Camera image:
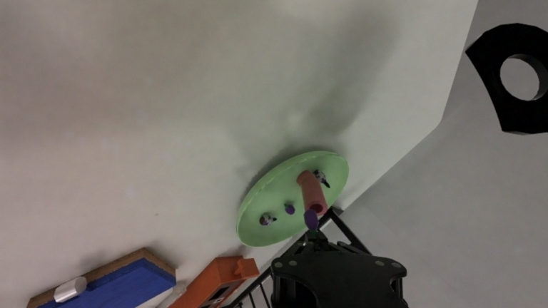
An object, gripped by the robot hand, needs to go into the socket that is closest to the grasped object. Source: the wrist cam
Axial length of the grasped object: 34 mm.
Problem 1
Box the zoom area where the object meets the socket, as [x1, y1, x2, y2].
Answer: [240, 160, 340, 260]
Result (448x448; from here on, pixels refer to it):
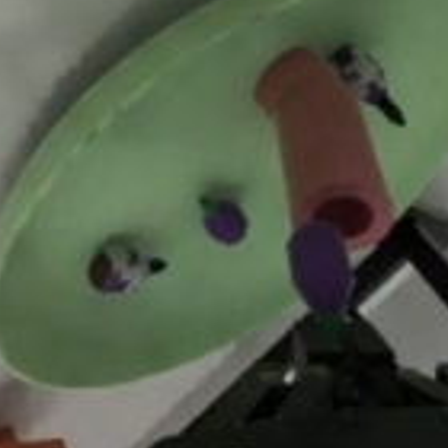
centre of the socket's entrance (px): (342, 218)
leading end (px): (313, 232)
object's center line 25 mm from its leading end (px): (331, 324)
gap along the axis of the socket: 11 mm
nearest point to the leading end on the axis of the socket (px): (350, 251)
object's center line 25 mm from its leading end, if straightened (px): (329, 317)
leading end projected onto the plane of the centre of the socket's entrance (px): (306, 200)

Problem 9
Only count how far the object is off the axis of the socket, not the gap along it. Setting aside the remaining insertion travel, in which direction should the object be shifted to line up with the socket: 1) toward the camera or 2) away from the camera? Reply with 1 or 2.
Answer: 2

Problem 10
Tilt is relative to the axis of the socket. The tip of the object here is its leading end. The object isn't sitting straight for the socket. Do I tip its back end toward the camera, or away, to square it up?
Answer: Toward

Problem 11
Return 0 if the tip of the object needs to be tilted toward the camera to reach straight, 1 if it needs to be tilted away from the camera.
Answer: 1
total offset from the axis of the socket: 13 mm
